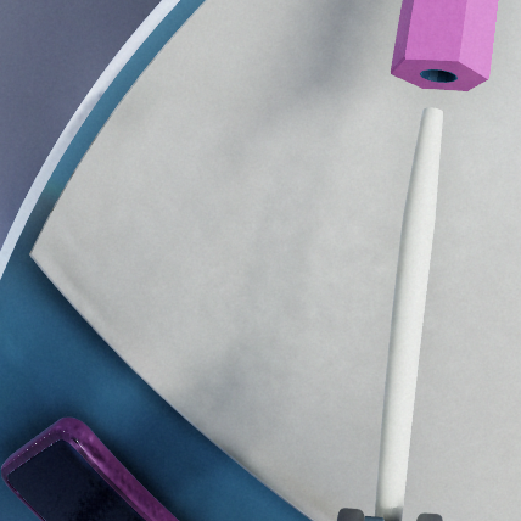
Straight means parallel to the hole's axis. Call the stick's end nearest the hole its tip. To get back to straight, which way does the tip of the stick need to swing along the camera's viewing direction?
Toward the camera
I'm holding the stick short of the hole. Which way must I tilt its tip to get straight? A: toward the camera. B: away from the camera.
A
